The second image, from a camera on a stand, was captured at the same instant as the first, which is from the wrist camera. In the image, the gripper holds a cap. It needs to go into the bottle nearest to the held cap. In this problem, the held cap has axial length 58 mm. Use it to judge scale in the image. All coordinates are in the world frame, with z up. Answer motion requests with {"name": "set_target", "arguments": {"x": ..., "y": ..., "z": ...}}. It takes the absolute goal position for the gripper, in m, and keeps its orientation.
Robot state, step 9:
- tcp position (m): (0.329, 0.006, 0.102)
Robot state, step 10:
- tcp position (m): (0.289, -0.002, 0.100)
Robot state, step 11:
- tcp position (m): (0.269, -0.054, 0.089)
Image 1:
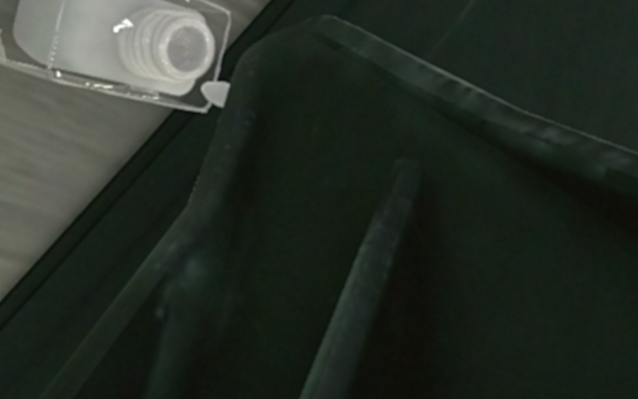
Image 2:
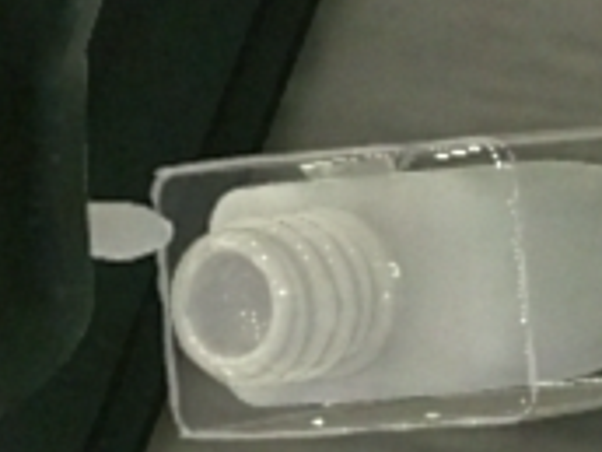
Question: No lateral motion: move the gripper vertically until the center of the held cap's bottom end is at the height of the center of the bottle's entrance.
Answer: {"name": "set_target", "arguments": {"x": 0.269, "y": -0.054, "z": 0.088}}
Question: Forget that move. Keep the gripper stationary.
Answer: {"name": "set_target", "arguments": {"x": 0.269, "y": -0.054, "z": 0.089}}
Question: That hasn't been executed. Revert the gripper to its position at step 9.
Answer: {"name": "set_target", "arguments": {"x": 0.329, "y": 0.006, "z": 0.102}}
